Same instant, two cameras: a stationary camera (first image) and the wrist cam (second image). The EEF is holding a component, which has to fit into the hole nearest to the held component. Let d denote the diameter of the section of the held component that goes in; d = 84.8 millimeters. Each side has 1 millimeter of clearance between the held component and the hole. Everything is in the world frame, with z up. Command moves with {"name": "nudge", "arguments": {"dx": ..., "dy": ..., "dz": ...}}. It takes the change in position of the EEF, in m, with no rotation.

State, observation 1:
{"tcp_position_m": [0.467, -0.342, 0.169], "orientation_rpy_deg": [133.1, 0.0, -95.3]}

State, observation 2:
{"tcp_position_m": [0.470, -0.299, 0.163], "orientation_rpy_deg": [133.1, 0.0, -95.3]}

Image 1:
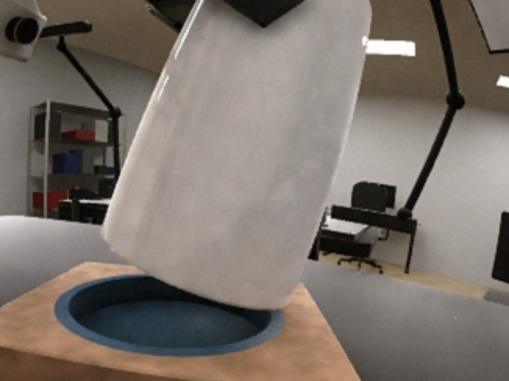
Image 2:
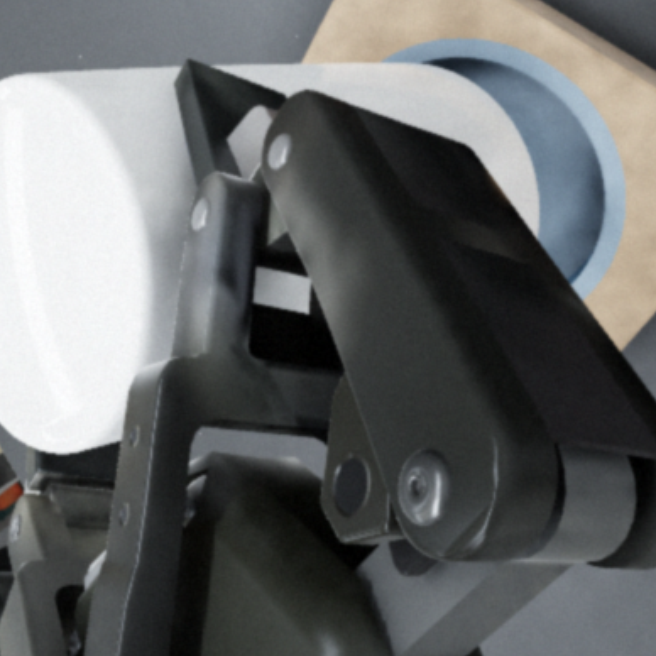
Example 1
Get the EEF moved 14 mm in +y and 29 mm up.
{"name": "nudge", "arguments": {"dx": 0.000, "dy": 0.014, "dz": 0.029}}
